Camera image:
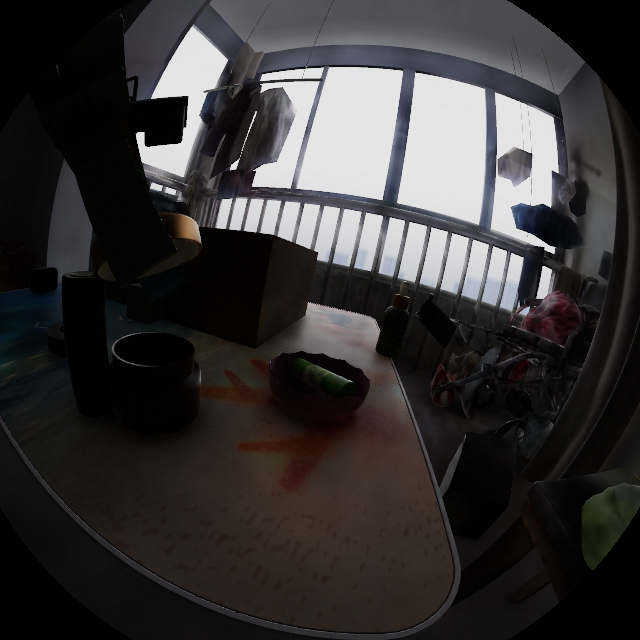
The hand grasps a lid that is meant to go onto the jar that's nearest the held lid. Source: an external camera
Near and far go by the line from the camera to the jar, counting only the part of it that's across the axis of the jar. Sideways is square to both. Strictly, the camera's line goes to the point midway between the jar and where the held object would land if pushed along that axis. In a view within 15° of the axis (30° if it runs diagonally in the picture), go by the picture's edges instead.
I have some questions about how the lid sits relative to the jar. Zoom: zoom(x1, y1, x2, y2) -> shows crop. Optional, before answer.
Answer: zoom(50, 220, 250, 420)
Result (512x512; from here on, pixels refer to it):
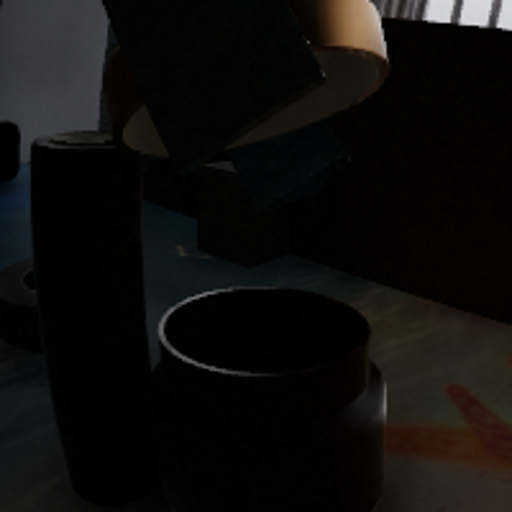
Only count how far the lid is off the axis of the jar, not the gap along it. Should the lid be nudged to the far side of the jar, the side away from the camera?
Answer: Yes
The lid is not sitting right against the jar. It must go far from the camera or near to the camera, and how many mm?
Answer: Far from the camera, by 4.6 mm.
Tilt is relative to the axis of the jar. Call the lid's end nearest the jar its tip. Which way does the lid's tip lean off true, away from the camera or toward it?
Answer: Toward
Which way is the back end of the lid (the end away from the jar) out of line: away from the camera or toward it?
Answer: Away from the camera
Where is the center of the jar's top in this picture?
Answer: [264, 324]
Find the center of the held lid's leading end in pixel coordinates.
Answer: [251, 108]
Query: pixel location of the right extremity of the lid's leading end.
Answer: [386, 80]
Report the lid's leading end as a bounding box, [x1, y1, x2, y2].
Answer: [112, 46, 390, 159]
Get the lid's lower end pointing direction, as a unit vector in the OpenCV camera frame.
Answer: [0.27, 0.96, 0.11]
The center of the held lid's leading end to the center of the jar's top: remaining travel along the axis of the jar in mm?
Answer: 43.8 mm
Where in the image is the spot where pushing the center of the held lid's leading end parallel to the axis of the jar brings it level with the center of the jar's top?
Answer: [243, 333]
